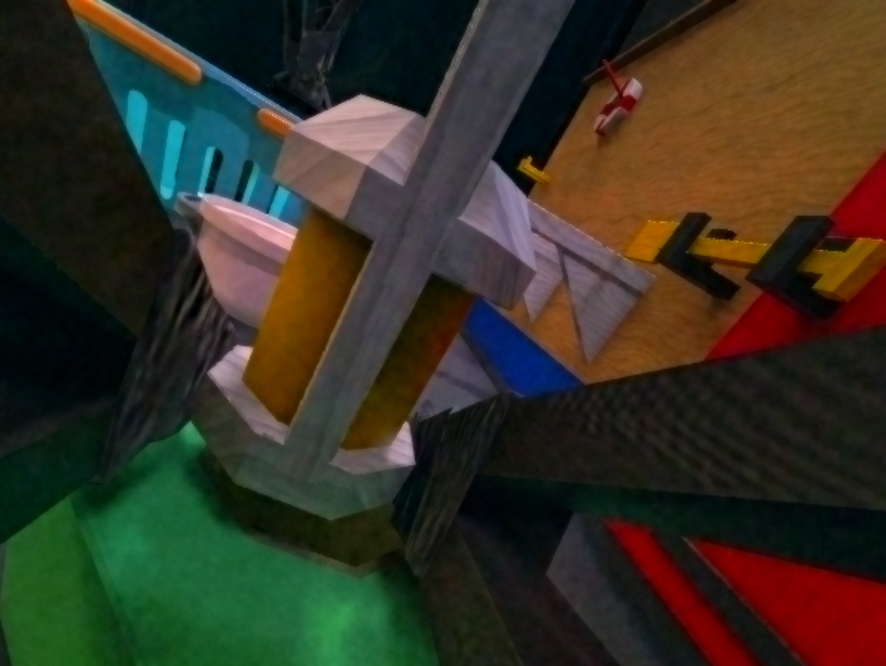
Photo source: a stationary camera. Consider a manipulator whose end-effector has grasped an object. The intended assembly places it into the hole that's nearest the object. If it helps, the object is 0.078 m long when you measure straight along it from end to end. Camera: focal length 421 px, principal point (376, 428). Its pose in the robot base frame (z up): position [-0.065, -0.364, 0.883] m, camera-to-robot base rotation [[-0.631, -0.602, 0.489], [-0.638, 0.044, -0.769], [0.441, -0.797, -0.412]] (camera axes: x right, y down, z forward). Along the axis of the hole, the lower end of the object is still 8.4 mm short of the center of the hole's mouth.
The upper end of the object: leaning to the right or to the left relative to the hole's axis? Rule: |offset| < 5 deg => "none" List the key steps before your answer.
Leading end at (302, 444)
50 mm back along its center line: (480, 72)
If it were straight, that would be at (479, 69)
The difference has a component of 2.3 px to the right
At about 9.66 px/mm, that's 2.3 / 9.66 = 0.2 mm
Its upper end leans asin(0.2 / 50) = 0° that way
Final answer: none

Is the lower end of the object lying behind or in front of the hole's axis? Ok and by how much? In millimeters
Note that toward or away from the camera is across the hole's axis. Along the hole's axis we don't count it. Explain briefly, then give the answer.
Leading end at (302, 444), hole at (322, 477)
Gap along the axis ≈ 8.4 mm
Pushed straight in, it lands at (282, 484)
Its miss has a component of 23.4 px toward the viewer
Scale that way ≈ 3.46 px/mm
Offset = 23.4 / 3.46 = 6.8 mm
Final answer: In front, 6.8 mm

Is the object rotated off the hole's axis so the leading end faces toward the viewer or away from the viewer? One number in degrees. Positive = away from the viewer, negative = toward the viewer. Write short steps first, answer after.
If it were straight, the object would be seen about 59° from end-on
It's seen about 60° from end-on
Its upper end leans 60 - 59 = 1° away from the viewer, so its leading end points toward the viewer
Final answer: -1

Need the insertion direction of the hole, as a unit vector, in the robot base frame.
[0.00, 0.00, -1.00]

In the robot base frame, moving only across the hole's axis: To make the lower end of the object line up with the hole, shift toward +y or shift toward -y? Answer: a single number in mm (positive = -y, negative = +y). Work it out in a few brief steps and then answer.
Move to the right ≈ 5.5 mm, along [-0.78, -0.62, 0.00]
Move away from the viewer ≈ 6.8 mm, along [0.62, -0.78, 0.00]
y: 5.5 × -0.62 + 6.8 × -0.78 = -8.7 mm
Final answer: 8.7

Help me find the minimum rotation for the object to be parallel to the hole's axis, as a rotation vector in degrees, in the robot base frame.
[-1, 0, 0]
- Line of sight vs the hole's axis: 56 deg
